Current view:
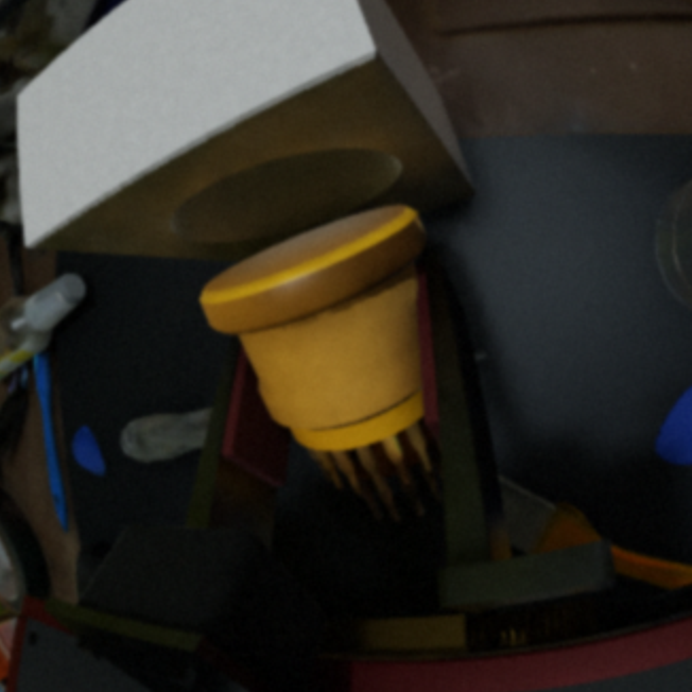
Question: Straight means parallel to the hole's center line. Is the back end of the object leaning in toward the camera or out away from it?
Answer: away
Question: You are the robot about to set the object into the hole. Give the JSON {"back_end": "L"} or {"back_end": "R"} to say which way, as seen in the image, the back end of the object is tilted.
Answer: {"back_end": "R"}
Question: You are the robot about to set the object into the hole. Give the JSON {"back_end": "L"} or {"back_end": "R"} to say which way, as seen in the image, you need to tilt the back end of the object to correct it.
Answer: {"back_end": "L"}
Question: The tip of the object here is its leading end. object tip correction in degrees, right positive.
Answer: 6.9
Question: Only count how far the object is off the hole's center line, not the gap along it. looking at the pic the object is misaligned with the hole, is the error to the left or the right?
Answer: to the right
